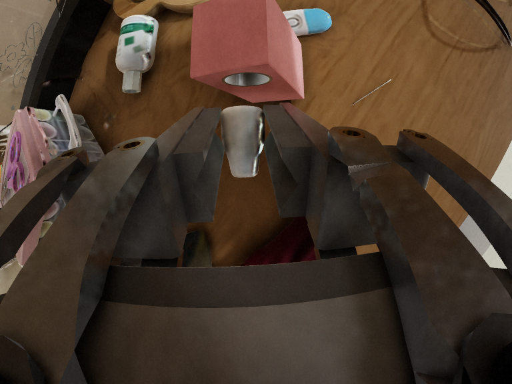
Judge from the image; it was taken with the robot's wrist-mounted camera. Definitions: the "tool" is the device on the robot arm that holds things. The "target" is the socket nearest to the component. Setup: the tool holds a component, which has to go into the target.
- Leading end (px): (242, 110)
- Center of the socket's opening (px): (247, 79)
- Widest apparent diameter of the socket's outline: 45 px
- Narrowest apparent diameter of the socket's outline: 12 px
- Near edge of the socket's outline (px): (247, 73)
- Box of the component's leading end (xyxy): [220, 104, 263, 114]
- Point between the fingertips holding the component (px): (243, 129)
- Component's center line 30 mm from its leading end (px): (243, 176)
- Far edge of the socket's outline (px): (247, 85)
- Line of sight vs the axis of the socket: 73.1°
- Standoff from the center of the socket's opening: 14.9 mm
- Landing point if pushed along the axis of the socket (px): (241, 78)
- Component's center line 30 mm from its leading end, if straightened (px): (243, 176)
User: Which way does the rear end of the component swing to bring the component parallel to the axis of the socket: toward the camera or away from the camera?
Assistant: Away
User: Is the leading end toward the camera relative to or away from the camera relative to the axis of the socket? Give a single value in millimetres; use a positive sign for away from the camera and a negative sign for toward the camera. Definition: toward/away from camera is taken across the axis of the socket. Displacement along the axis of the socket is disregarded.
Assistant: -2.3
